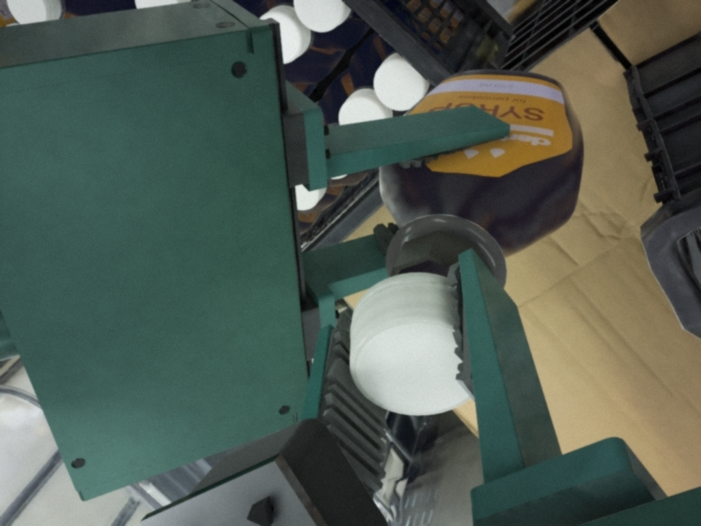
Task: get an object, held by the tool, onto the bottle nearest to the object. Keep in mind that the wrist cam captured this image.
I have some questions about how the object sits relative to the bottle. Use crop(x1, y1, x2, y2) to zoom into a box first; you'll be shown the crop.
crop(310, 180, 530, 400)
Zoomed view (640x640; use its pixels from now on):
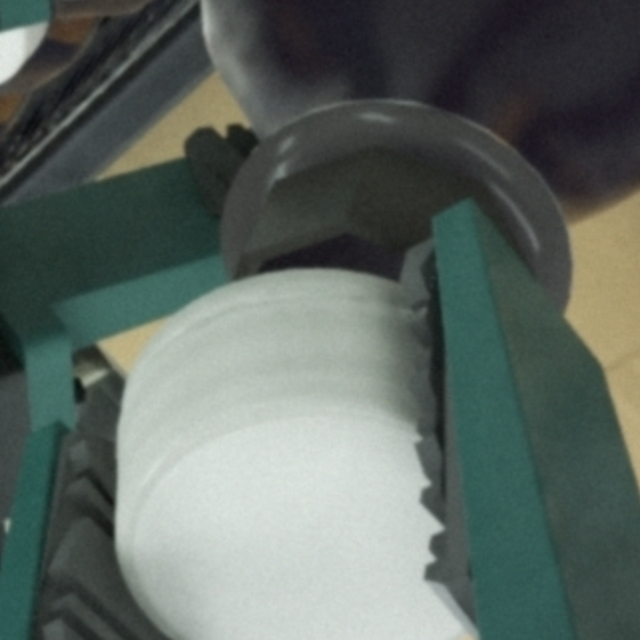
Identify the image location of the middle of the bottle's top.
(360, 351)
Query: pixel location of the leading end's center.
(311, 416)
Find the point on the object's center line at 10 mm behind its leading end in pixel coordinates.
(314, 487)
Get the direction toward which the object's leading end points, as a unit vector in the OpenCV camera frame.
[0.05, -0.59, 0.80]
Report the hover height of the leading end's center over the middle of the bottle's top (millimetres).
12.2
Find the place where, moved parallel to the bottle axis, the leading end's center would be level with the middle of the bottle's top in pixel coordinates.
(339, 343)
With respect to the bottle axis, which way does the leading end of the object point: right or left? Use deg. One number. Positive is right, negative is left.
-15
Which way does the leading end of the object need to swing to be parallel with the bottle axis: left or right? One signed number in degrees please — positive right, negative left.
15
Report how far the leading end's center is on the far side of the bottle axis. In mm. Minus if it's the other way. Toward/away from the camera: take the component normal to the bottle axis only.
0.0
